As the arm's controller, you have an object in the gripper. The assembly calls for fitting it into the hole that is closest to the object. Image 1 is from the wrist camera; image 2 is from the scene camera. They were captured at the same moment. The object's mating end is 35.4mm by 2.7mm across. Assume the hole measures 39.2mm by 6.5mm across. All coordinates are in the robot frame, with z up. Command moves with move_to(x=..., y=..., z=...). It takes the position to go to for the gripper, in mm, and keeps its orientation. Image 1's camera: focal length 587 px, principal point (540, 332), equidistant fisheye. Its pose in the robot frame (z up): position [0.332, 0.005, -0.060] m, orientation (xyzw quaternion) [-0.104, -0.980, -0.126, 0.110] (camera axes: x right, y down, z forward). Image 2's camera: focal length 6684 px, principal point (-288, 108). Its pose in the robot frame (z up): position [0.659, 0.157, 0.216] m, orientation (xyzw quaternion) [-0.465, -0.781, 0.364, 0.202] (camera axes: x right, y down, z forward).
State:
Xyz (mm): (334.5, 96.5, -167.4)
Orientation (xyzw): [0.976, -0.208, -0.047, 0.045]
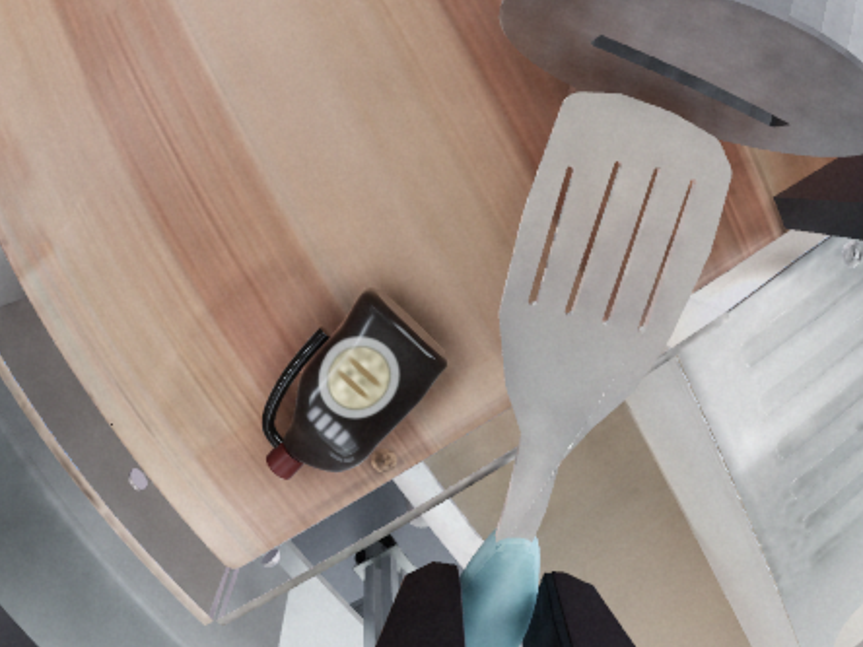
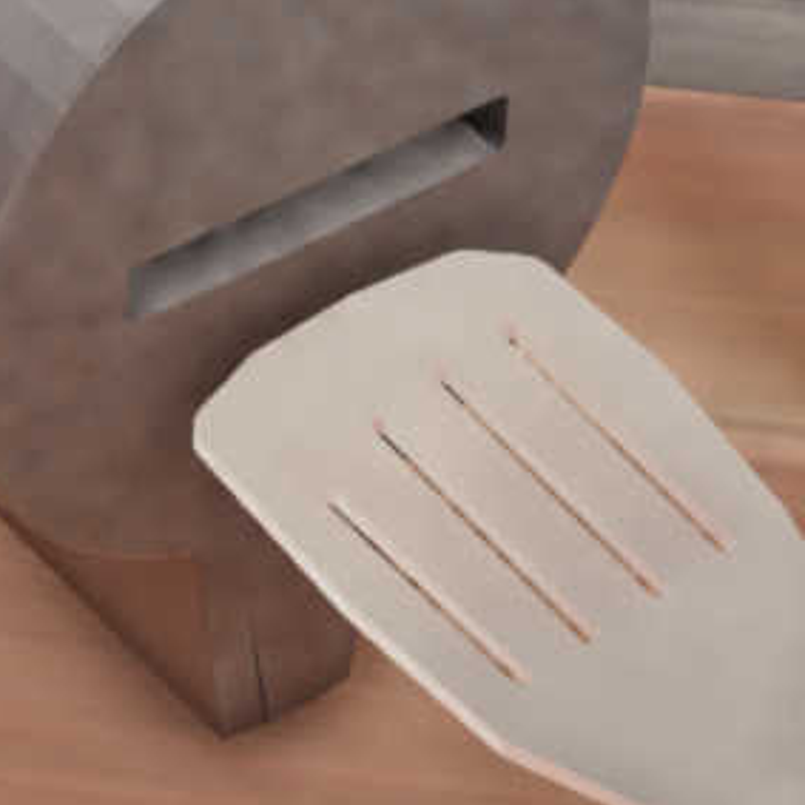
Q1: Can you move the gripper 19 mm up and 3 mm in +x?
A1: move_to(x=337.5, y=96.5, z=-148.4)
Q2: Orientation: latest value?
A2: [0.976, -0.208, -0.047, 0.045]
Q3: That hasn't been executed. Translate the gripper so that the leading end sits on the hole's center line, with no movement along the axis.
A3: move_to(x=332.4, y=97.6, z=-160.6)
